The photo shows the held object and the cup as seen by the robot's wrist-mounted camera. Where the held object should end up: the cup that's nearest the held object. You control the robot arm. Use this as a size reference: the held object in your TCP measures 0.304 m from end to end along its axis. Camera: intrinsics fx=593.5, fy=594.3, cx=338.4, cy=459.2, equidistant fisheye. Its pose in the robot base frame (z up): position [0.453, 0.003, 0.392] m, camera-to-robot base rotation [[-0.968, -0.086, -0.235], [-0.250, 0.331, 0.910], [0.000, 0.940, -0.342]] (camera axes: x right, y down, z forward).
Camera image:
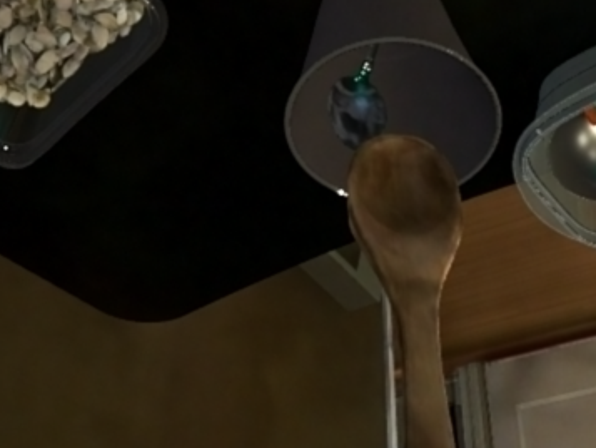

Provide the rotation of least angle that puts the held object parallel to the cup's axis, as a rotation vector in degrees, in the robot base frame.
[-2, 0, 0]
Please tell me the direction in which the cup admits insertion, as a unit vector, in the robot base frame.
[0.00, 0.00, -1.00]
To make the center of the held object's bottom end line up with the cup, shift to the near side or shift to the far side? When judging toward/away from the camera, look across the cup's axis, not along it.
near side
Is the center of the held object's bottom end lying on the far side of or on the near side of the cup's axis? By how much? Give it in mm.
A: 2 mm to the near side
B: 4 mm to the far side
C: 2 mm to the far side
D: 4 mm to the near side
B
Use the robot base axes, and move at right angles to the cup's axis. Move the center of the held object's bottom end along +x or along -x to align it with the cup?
+x
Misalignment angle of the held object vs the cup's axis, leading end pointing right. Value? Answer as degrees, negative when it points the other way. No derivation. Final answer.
-0.9
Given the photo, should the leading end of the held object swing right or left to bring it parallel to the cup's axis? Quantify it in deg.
0.9° right
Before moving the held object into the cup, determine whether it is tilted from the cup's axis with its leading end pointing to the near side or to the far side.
far side
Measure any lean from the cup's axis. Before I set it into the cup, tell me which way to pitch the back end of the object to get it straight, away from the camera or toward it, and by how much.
Away from the camera by 2.0°
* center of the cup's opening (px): (394, 130)
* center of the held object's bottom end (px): (397, 139)
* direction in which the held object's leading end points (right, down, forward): [-0.01, -0.93, 0.38]
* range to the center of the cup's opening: 27.8 cm
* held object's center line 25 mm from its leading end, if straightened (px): (400, 175)
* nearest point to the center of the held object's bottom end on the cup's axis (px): (394, 132)
